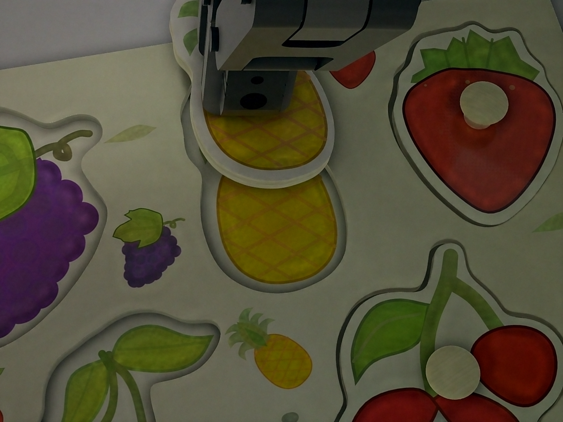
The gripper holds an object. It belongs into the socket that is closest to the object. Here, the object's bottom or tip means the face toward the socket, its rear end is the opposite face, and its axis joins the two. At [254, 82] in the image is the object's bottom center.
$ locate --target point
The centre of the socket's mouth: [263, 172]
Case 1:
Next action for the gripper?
Swing the object's rear end 7° left and 8° towards the camera, pivoting on its bottom. Shift the object 3.0 mm right and 20.4 mm towards the camera. Then slide it straight in.
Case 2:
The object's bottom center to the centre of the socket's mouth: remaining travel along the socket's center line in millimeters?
12.7 mm
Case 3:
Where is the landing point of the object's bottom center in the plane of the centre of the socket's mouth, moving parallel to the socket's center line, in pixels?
[253, 106]
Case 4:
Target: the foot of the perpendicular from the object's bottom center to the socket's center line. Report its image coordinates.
[263, 150]
